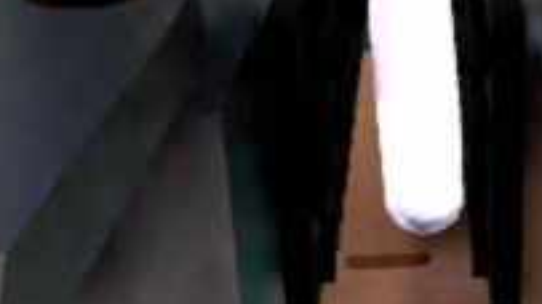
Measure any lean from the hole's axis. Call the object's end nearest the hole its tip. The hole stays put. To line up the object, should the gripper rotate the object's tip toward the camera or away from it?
Rotate the tip 11.1° toward the camera.

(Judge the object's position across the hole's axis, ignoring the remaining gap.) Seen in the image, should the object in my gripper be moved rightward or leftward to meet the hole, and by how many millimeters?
Leftward, 5 mm

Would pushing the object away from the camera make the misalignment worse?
Yes

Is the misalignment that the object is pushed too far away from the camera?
Yes

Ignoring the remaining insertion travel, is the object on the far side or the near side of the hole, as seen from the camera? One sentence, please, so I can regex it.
It is on the far side.
